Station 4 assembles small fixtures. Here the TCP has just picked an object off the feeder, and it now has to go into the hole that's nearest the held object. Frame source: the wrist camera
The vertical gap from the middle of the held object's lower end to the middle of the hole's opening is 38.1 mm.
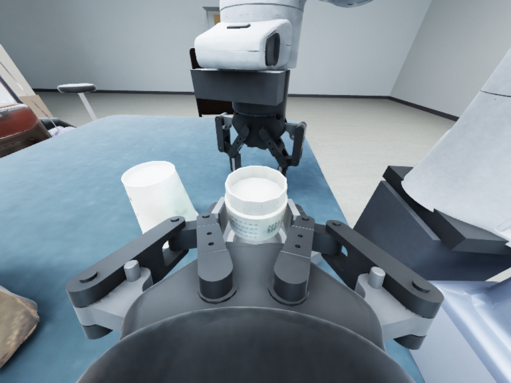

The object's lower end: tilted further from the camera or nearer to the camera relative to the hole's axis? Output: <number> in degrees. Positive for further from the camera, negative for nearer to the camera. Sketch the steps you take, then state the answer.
If it were straight, the object would be seen about 42° from end-on
It's seen about 41° from end-on
Its back end leans 42 - 41 = 1° nearer to the camera, so its lower end points further from the camera
So: 1

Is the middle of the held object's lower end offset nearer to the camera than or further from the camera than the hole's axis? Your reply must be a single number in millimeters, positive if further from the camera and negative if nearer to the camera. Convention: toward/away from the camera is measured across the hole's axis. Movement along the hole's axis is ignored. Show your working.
Lower end at (255, 219), hole at (257, 240)
Gap along the axis ≈ 38.1 mm
Pushed straight in, it lands at (255, 243)
Its miss has a component of 3.4 px nearer to the camera
Scale that way ≈ 0.79 px/mm
Offset = 3.4 / 0.79 = 4.3 mm
So: -4.3

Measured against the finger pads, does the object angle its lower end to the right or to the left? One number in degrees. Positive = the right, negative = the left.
0
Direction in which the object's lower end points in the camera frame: [-0.01, 0.78, 0.63]
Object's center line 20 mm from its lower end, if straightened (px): (256, 203)
